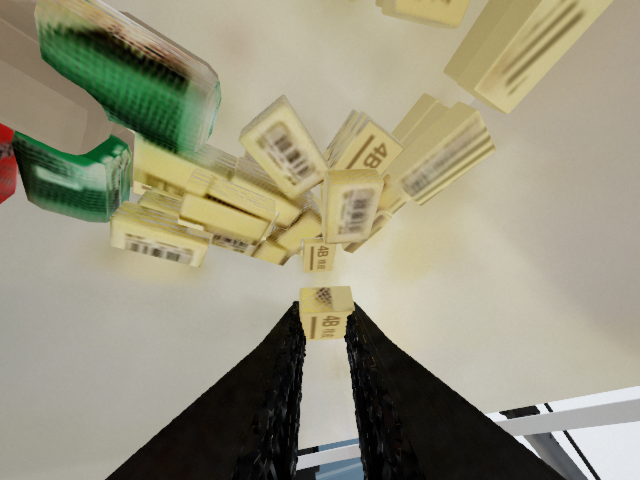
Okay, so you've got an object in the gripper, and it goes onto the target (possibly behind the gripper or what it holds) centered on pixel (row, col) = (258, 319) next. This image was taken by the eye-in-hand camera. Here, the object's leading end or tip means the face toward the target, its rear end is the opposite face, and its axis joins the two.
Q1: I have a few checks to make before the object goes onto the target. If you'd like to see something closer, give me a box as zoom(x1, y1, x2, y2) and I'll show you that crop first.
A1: zoom(230, 190, 410, 370)
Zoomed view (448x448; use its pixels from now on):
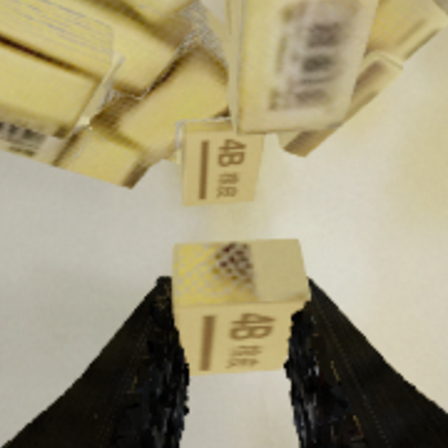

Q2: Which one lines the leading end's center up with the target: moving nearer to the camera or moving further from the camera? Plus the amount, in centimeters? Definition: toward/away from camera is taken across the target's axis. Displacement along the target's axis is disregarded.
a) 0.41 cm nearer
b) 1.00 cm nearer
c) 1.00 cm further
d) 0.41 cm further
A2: d

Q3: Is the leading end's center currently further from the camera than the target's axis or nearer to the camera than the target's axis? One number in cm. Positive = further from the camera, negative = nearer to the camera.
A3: -0.41

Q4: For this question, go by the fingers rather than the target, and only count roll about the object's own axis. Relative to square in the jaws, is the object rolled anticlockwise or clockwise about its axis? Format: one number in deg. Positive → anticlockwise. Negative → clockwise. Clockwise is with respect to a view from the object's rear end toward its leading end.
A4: -5

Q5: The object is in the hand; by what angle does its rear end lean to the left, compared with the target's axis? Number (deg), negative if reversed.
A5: 3

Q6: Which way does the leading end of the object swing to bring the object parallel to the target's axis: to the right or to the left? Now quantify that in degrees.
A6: Left, 3°

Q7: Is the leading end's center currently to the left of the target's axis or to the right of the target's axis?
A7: Left

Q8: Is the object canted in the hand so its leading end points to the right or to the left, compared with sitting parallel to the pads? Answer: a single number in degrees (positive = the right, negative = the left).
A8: -4

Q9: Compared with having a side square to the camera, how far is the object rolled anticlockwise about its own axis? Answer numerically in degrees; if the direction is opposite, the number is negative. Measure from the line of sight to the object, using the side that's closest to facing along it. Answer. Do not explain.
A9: -6

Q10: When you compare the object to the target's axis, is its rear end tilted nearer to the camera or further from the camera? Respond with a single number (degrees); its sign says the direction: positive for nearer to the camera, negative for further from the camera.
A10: 0
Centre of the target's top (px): [222, 170]
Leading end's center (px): [230, 283]
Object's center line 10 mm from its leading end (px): [235, 337]
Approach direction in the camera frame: [-0.13, -0.72, 0.68]
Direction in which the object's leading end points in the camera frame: [-0.08, -0.73, 0.68]
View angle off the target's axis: 52°
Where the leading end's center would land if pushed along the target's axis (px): [211, 161]
